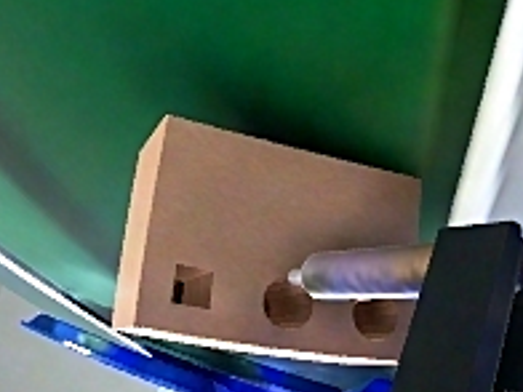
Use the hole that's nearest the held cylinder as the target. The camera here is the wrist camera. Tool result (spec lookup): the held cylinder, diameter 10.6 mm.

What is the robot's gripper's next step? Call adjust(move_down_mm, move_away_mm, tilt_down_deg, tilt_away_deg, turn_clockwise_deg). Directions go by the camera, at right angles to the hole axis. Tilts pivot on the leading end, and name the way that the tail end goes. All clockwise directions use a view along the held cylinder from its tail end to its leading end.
adjust(6.0, -2.5, -7, -14, 0)
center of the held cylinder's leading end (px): (292, 277)
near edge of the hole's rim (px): (263, 308)
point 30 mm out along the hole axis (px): (342, 293)
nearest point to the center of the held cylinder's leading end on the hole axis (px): (289, 303)
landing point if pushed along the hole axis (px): (291, 277)
